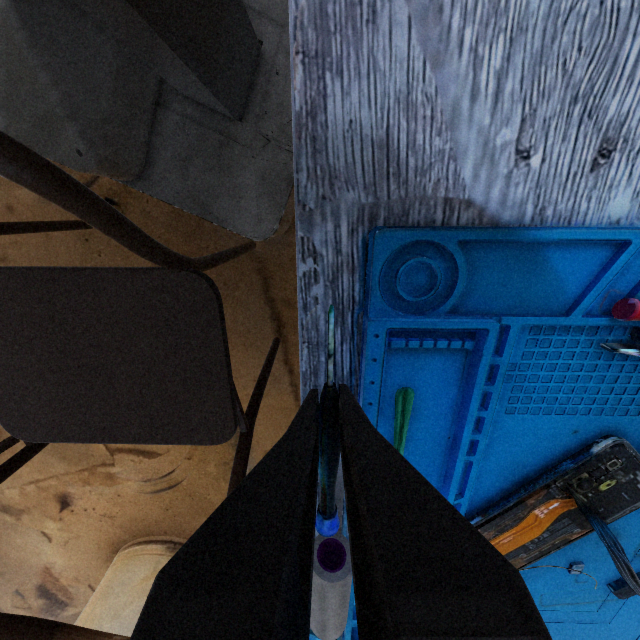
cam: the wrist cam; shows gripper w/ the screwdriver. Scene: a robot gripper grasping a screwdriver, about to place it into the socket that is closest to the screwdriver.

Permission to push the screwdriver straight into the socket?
No. Move the screwdriver 3.4 mm to the right. Then push it straight in.

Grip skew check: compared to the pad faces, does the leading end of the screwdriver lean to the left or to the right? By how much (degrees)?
2 degrees left
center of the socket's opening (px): (331, 554)
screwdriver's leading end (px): (327, 524)
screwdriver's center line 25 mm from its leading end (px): (327, 490)
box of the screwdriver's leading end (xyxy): [314, 511, 339, 538]
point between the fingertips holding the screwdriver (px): (328, 397)
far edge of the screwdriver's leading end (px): (327, 511)
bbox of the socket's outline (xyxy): [318, 540, 344, 570]
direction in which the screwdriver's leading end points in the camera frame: [0.00, 0.93, 0.36]
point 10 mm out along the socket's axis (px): (332, 542)
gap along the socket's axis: 23.9 mm
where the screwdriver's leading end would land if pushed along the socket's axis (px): (325, 553)
